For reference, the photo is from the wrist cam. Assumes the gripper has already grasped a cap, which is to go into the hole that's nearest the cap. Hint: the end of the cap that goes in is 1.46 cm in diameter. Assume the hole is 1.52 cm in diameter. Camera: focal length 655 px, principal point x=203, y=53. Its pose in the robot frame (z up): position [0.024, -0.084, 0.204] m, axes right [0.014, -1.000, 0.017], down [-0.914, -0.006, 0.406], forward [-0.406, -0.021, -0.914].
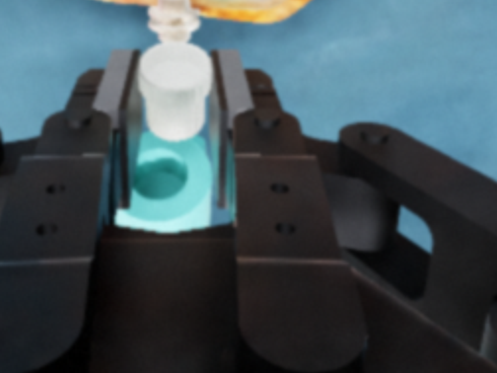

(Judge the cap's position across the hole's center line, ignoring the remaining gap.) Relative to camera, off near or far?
Far
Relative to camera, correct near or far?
Near
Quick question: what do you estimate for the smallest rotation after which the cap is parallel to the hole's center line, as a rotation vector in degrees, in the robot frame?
[0, -5, 0]
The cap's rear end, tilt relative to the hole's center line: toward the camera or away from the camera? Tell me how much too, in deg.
away, 5.4°
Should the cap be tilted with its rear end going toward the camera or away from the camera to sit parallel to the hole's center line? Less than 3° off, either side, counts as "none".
toward
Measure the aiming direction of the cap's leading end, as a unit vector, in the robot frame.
[-0.95, 0.00, -0.31]
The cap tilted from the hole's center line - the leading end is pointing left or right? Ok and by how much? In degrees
left, 0.4°
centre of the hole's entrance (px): x=158, y=173
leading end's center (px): x=175, y=119
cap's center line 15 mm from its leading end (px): x=175, y=77
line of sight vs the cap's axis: 42.1°
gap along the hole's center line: 11.5 mm
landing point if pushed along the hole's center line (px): x=176, y=145
